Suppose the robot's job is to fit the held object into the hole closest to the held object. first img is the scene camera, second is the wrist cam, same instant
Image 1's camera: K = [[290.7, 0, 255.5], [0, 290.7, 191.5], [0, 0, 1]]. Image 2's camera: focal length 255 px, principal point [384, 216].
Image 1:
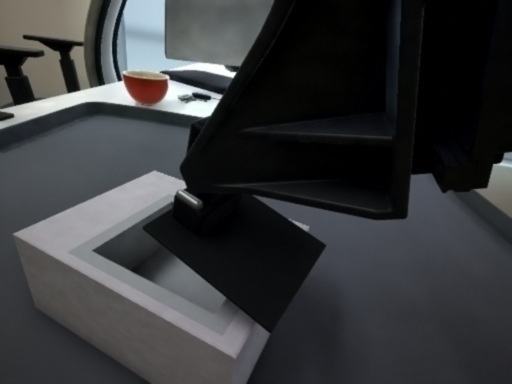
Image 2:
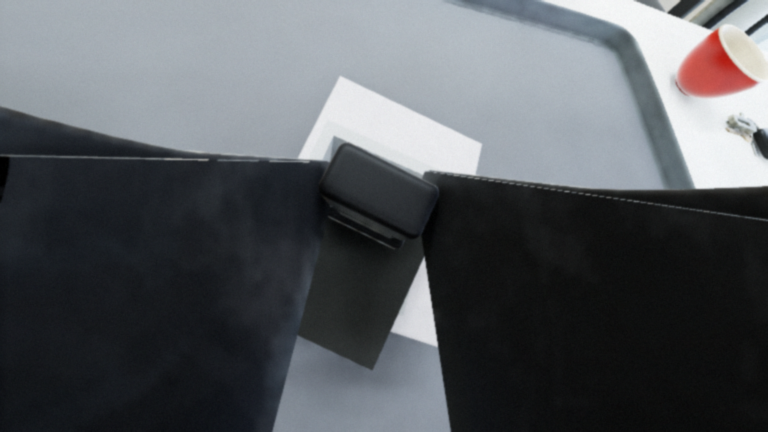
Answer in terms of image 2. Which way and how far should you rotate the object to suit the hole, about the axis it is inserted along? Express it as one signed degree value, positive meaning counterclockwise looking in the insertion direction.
+6.0°
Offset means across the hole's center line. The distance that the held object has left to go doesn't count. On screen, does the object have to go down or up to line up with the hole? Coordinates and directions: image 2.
Up
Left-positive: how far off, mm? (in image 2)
9.8 mm
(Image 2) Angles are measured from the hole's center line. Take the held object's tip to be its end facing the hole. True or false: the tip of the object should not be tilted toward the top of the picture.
True
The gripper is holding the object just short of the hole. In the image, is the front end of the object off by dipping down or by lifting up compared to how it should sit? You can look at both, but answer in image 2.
up
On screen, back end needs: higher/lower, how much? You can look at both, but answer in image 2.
Higher, 9.9°
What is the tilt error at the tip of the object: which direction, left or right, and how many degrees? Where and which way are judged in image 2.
Right, 10.2°
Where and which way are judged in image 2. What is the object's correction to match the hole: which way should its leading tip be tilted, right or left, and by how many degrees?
Left, 10.2 degrees
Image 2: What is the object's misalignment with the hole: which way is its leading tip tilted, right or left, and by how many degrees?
Right, 10.2 degrees
